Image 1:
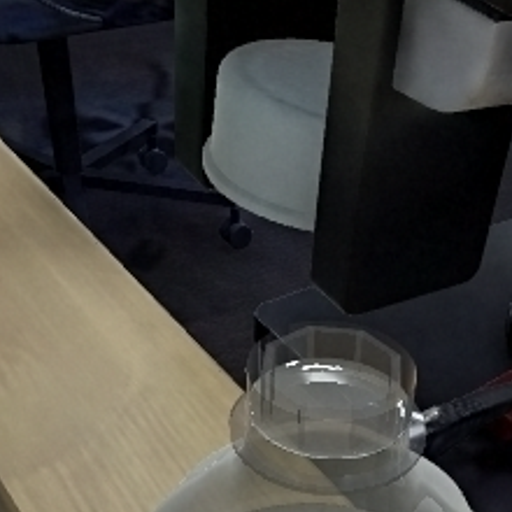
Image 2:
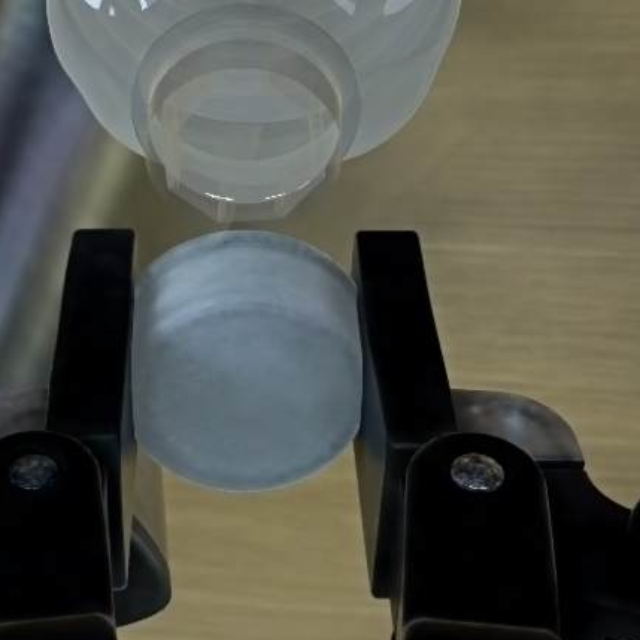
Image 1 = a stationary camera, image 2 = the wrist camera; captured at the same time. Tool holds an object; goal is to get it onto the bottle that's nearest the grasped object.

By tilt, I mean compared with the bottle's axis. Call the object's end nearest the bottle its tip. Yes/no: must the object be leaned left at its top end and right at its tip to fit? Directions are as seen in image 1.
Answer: yes
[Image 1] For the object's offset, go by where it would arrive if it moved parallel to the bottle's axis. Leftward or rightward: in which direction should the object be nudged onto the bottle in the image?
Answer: Rightward
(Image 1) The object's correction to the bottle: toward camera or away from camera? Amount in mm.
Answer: Away from camera, 3.3 mm.
